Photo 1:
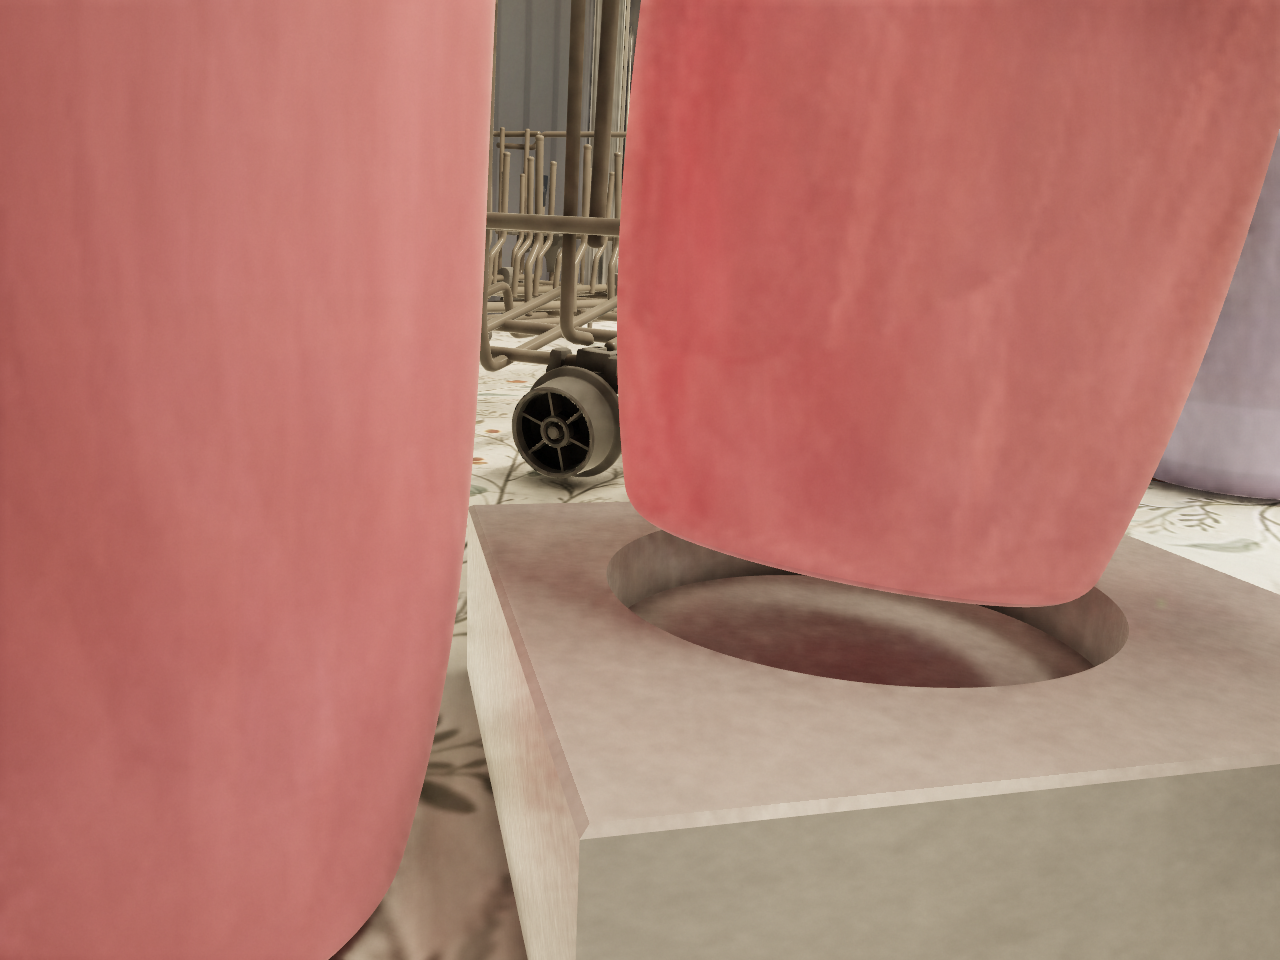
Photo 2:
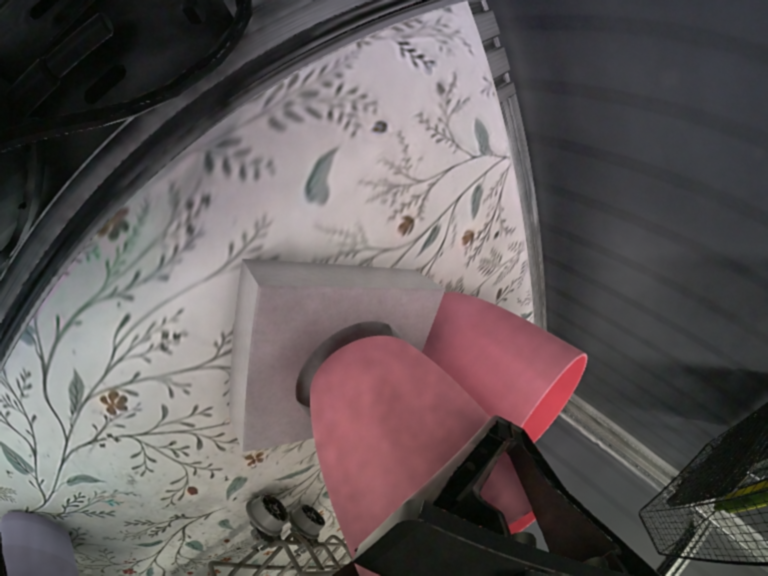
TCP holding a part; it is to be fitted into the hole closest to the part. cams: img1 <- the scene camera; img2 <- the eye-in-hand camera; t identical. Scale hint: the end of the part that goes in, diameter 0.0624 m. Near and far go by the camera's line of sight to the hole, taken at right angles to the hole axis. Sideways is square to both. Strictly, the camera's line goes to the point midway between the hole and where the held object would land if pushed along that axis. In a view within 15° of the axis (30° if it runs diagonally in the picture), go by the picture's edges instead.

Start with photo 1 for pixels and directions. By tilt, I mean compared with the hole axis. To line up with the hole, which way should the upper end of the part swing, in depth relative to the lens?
Toward the lens
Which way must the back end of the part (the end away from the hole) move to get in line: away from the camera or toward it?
Toward it
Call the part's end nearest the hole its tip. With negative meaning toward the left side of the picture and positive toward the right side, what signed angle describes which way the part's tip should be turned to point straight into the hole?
+5.4°
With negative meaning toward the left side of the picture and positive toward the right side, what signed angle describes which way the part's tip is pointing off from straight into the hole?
-5.4°
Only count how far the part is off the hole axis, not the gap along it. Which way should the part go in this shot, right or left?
It should go right.
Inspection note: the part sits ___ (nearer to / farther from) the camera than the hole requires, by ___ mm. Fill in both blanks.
Nearer to, 3.0 mm
